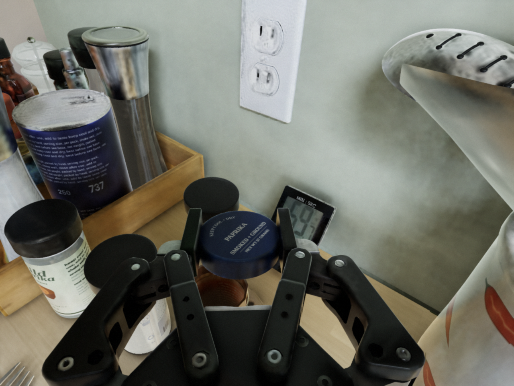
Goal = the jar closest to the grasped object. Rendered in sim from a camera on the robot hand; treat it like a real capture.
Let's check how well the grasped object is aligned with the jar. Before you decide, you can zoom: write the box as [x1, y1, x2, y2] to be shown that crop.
[160, 190, 340, 370]
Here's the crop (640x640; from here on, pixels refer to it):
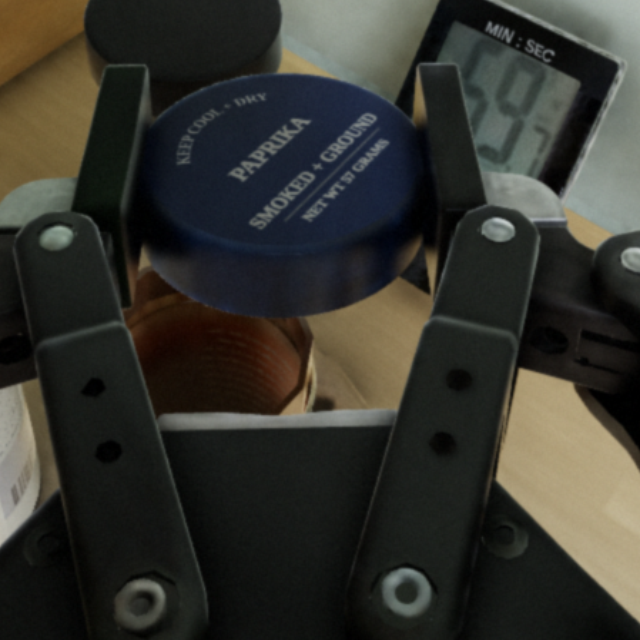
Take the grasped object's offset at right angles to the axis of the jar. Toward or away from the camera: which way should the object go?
Toward the camera
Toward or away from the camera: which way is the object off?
Away from the camera
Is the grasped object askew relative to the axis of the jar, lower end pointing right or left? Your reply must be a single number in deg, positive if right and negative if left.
1
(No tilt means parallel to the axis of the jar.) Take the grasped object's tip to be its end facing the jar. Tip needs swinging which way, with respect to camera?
Away from the camera.
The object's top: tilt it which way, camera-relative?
Toward the camera.
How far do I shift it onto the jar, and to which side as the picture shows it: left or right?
15 mm to the left
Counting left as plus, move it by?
15 mm
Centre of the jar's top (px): (200,344)
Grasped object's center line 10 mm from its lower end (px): (282,168)
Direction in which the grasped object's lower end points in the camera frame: [-0.02, 0.86, 0.51]
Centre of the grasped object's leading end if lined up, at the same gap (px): (194,223)
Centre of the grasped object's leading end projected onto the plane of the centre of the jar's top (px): (279,334)
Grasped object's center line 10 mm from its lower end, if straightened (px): (283,175)
